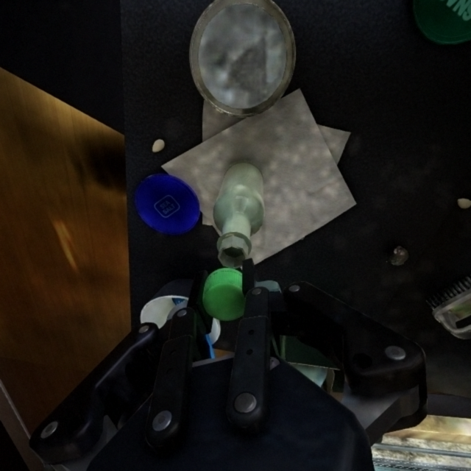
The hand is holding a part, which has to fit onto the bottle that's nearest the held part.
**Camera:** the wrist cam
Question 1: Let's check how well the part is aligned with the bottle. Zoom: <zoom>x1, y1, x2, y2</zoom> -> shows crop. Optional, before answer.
<zoom>170, 210, 280, 320</zoom>
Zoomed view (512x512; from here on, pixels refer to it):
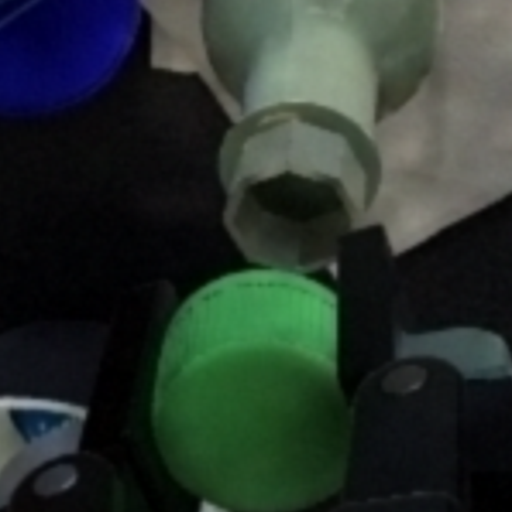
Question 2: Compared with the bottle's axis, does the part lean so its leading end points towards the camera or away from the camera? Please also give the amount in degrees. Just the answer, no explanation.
away, 11 degrees
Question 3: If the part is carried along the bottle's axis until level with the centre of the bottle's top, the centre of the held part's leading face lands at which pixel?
[290, 206]
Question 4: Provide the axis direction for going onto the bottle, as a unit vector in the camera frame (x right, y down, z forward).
[0.09, -0.52, 0.85]
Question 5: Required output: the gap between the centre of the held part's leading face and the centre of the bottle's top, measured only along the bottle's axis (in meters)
0.0338 m
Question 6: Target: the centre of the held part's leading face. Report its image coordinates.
[264, 359]
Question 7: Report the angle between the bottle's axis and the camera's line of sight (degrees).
37 degrees
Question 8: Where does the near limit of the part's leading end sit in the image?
[278, 270]
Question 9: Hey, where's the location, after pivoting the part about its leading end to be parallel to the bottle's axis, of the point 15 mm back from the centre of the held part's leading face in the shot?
[250, 445]
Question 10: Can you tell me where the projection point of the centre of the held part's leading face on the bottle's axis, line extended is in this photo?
[267, 374]
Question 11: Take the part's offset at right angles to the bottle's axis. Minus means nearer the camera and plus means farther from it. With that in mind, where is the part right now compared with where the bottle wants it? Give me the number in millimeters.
-2.6 mm
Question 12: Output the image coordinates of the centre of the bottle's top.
[292, 220]
